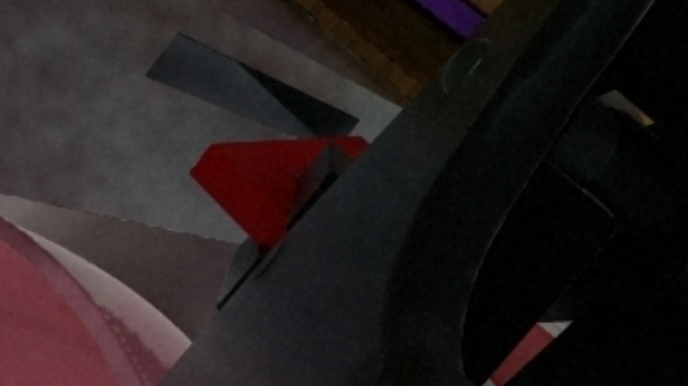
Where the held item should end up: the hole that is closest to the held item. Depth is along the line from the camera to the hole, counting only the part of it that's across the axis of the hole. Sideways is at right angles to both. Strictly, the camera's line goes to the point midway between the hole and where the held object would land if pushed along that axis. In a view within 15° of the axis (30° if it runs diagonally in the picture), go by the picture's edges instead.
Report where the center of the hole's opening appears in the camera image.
(267, 101)
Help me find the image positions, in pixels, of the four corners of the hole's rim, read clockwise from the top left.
(177, 31), (360, 119), (334, 153), (143, 76)
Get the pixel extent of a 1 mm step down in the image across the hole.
7.1
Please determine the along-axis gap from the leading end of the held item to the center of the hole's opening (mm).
6.3
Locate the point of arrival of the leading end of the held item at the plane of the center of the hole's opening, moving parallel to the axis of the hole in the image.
(258, 124)
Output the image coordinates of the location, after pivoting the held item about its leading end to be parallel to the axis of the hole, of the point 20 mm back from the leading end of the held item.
(381, 243)
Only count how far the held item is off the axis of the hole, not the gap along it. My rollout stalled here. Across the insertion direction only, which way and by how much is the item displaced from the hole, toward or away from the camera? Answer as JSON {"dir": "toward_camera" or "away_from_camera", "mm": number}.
{"dir": "away_from_camera", "mm": 2.7}
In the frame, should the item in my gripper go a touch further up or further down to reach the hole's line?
up
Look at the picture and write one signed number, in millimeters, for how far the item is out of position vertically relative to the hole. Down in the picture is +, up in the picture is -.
+3.2 mm
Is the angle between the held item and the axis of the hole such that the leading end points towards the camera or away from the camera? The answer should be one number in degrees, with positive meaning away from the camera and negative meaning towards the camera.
-13
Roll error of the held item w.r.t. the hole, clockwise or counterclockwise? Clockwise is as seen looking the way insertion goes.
Counterclockwise
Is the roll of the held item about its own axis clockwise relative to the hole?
No
